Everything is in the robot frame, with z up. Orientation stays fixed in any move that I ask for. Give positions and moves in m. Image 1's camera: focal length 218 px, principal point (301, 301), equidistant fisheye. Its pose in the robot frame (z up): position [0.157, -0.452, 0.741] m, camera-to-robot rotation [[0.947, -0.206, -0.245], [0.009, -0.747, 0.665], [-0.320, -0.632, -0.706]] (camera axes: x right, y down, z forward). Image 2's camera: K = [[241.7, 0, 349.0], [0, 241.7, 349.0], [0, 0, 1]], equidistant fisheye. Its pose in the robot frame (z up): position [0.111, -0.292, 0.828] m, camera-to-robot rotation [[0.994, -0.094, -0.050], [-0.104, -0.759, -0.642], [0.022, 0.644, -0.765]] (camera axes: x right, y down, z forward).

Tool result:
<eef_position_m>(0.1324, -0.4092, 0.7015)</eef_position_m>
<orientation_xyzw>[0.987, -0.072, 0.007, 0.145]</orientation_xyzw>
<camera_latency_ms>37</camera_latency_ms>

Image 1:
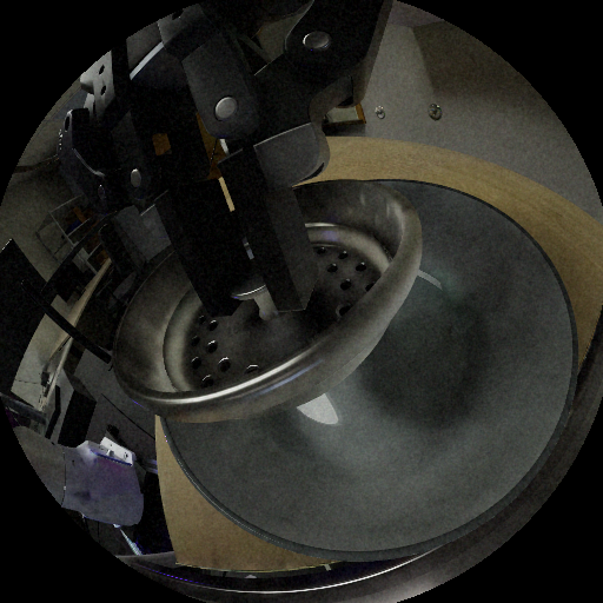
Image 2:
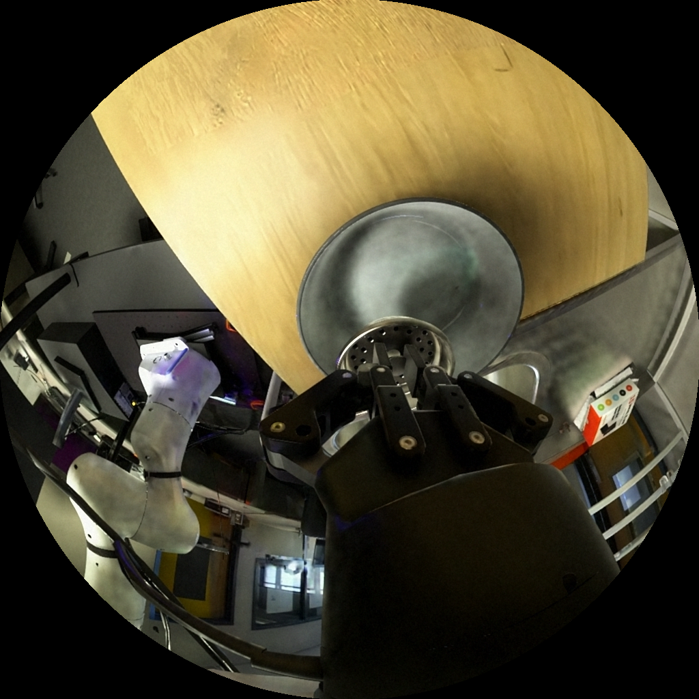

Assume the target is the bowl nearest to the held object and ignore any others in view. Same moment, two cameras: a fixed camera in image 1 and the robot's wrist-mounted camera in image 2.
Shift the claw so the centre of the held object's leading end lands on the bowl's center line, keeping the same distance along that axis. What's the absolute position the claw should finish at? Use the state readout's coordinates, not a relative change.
(0.1553, -0.3895, 0.7015)
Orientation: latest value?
[0.987, -0.072, 0.007, 0.145]
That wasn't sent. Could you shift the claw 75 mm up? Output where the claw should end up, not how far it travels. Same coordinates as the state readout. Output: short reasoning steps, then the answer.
Now at (0.1324, -0.4092, 0.7015)
Move by (0.0000, 0.0000, 0.0750)
x: 0.1324 + 0.0000 = 0.1324
y: -0.4092 + 0.0000 = -0.4092
z: 0.7015 + 0.0750 = 0.7765
=> (0.1324, -0.4092, 0.7765)
